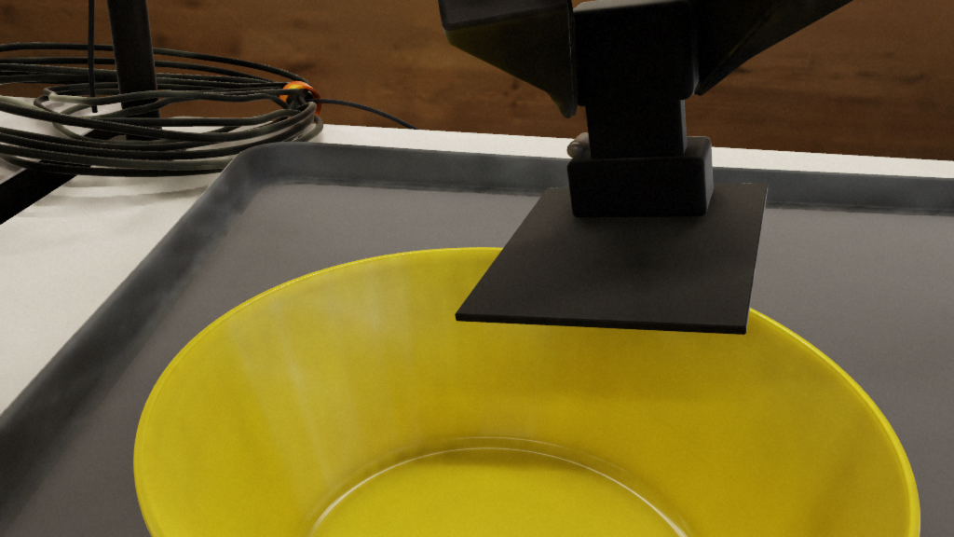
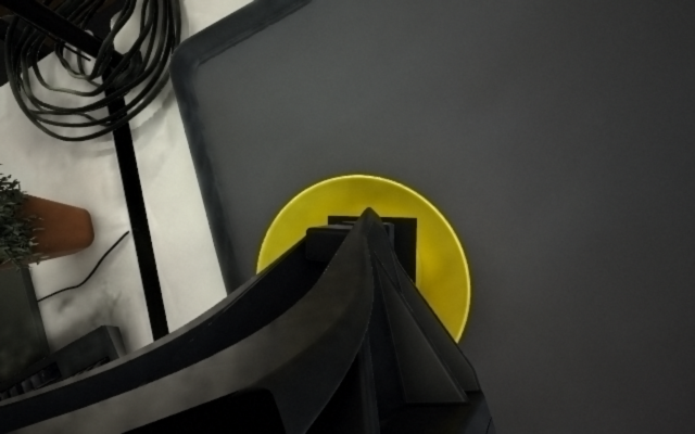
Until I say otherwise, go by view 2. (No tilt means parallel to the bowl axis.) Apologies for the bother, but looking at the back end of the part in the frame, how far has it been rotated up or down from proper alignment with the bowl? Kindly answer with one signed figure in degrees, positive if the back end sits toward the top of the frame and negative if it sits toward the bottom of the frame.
-5.3°

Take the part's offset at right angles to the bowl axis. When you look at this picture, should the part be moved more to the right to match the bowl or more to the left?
left

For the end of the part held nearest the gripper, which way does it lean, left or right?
left

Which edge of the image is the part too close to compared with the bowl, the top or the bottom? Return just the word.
top
